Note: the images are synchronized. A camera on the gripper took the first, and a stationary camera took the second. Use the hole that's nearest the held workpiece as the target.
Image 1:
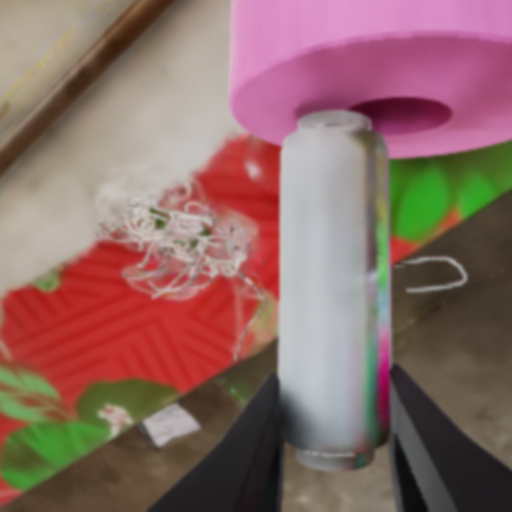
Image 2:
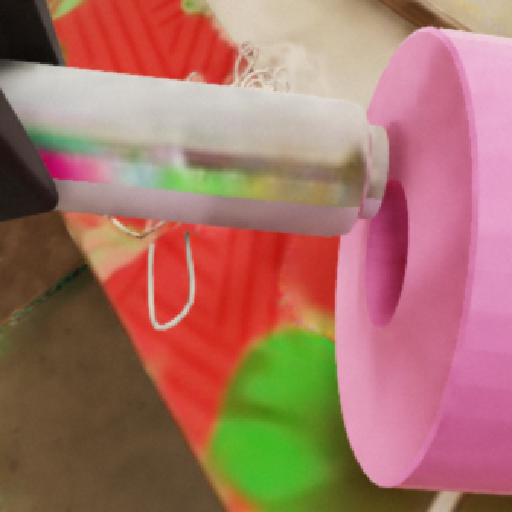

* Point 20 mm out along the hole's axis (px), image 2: (277, 242)
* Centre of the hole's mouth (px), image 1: (394, 118)
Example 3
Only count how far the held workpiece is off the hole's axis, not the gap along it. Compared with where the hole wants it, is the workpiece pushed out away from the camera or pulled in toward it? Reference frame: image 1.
Pulled in
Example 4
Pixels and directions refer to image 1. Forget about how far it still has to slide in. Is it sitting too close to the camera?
Yes
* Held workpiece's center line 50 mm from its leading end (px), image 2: (107, 144)
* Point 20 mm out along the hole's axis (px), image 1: (395, 197)
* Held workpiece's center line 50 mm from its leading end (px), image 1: (335, 333)
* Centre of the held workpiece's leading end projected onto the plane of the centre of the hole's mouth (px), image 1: (334, 113)
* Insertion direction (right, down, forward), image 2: [0.99, 0.10, 0.12]
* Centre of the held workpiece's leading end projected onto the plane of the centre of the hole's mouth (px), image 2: (387, 174)
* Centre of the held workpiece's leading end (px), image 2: (375, 173)
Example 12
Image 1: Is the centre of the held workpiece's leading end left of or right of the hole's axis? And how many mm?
Left, 14.7 mm
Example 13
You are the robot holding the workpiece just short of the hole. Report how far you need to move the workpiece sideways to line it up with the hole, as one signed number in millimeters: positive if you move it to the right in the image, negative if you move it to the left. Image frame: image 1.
+14.7 mm
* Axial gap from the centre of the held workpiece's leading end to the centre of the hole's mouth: 2.3 mm
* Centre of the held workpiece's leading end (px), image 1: (334, 122)
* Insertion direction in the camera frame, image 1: [0.01, -0.99, 0.11]
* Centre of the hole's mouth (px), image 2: (384, 253)
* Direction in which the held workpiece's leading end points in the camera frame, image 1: [0.00, -0.99, 0.10]
